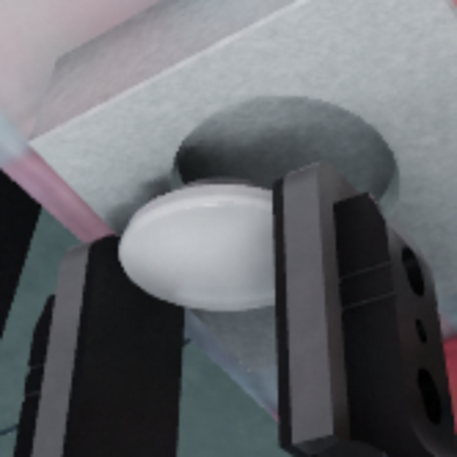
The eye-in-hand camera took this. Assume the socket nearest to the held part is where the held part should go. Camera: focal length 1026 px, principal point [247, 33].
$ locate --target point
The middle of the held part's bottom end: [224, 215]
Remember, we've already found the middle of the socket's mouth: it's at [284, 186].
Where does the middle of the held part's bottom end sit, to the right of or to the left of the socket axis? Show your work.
Leading end at [224, 215], socket at [284, 186]
Gap along the axis ≈ 2.5 mm
Pushed straight in, it lands at [225, 203]
Its miss has a component of 57.8 px to the left
Scale that way ≈ 6.79 px/mm
Offset = 57.8 / 6.79 = 8.5 mm
Final answer: left

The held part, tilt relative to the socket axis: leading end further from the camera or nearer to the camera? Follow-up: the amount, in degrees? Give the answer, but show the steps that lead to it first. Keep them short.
If it were straight, the held part would be seen about 44° from end-on
It's seen about 57° from end-on
Its tail end leans 57 - 44 = 13° further from the camera, so its leading end points nearer to the camera
Final answer: 13° nearer

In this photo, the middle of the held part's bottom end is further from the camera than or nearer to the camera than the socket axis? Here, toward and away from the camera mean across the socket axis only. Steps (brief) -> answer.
Leading end at [224, 215], socket at [284, 186]
Gap along the axis ≈ 2.5 mm
Pushed straight in, it lands at [225, 203]
Its miss has a component of 20.1 px further from the camera
Scale that way ≈ 5.06 px/mm
Offset = 20.1 / 5.06 = 4.0 mm
Final answer: further

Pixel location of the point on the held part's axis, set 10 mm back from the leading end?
[223, 276]

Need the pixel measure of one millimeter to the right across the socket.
6.8

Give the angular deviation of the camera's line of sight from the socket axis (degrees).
42

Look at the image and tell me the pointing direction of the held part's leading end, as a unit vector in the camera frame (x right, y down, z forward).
[0.00, -0.73, 0.68]

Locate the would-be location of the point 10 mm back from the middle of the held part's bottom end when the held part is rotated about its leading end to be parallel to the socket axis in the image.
[220, 265]

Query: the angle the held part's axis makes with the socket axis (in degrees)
14
